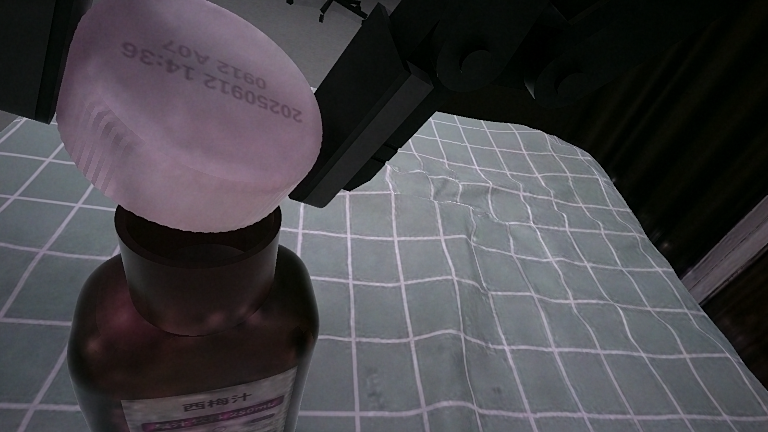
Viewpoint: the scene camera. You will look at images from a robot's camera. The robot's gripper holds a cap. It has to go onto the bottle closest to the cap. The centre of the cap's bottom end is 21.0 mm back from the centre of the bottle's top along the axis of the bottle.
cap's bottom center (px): (191, 135)
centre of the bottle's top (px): (203, 212)
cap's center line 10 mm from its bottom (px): (210, 102)
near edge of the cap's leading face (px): (178, 231)
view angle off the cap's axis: 42 degrees
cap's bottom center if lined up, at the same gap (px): (202, 131)
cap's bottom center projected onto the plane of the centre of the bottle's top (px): (195, 217)
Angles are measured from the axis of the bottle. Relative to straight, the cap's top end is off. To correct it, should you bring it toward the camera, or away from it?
away
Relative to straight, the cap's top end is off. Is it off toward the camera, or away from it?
toward
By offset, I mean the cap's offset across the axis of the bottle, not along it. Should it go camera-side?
No.
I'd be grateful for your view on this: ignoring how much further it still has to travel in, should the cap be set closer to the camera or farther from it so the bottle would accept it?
farther
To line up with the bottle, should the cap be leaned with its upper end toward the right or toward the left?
Its upper end should be leaned toward the left.
